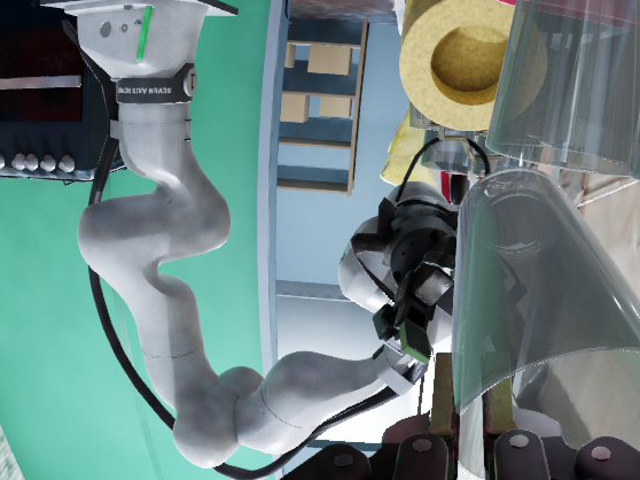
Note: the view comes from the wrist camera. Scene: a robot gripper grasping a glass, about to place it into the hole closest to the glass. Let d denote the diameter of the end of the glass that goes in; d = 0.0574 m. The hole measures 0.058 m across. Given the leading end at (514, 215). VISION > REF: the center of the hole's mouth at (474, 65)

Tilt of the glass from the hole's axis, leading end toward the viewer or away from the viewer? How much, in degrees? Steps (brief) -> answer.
If it were straight, the glass would be seen about 40° from end-on
It's seen about 33° from end-on
Its back end leans 40 - 33 = 7° toward the viewer, so its leading end points away from the viewer
Answer: away, 7°
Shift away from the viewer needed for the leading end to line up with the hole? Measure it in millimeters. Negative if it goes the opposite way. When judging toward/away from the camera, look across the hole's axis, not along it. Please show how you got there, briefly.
Leading end at (514, 215), hole at (474, 65)
Gap along the axis ≈ 121.9 mm
Pushed straight in, it lands at (482, 105)
Its miss has a component of 40.4 px away from the viewer
Scale that way ≈ 1.35 px/mm
Offset = 40.4 / 1.35 = 29.9 mm
Answer: -29.9
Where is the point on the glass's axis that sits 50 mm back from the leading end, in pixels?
(532, 281)
